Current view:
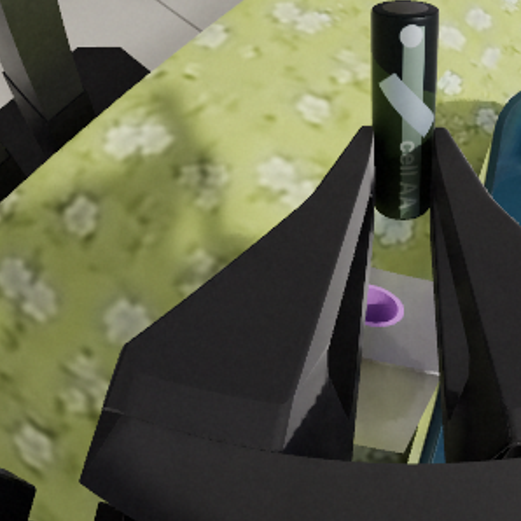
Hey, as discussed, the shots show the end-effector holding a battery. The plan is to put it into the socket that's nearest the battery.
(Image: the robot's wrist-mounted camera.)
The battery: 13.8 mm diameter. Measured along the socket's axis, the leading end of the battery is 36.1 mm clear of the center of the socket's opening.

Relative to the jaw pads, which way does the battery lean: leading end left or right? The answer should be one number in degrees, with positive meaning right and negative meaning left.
0
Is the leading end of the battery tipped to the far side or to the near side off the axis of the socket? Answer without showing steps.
Far side
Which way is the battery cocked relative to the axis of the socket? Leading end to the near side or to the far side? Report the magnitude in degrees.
14° to the far side
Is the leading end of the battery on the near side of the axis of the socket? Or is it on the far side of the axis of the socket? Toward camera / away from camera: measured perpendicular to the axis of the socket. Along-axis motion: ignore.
Near side
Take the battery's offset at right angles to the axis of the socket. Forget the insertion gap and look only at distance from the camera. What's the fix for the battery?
Move it away from the camera.
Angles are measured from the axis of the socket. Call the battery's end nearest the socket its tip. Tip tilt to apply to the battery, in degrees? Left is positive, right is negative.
+12°
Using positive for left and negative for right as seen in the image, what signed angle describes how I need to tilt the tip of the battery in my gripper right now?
12°
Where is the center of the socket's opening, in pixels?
[369, 304]
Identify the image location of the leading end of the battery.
[402, 207]
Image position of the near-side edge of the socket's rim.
[364, 320]
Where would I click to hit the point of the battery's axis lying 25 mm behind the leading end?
[403, 119]
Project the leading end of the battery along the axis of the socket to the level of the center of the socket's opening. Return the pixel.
[369, 316]
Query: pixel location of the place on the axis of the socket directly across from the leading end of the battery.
[401, 198]
